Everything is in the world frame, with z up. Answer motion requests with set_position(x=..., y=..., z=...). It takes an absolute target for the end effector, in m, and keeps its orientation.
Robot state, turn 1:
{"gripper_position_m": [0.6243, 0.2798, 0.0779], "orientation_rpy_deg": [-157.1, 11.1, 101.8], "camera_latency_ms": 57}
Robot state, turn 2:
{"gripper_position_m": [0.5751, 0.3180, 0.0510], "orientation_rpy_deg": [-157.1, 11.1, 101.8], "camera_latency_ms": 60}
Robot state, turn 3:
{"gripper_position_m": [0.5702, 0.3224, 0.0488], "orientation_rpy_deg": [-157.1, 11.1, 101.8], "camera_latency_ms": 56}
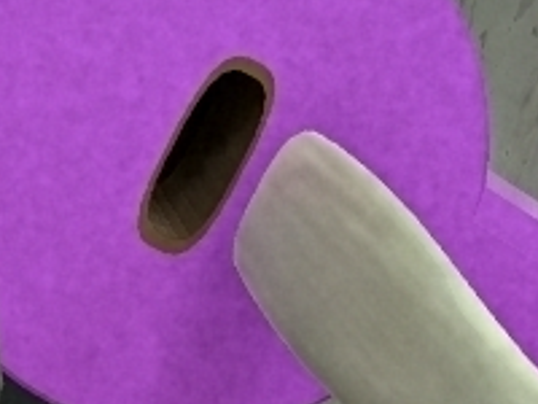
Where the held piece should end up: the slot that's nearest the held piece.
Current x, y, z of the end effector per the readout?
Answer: [0.5702, 0.3224, 0.0488]
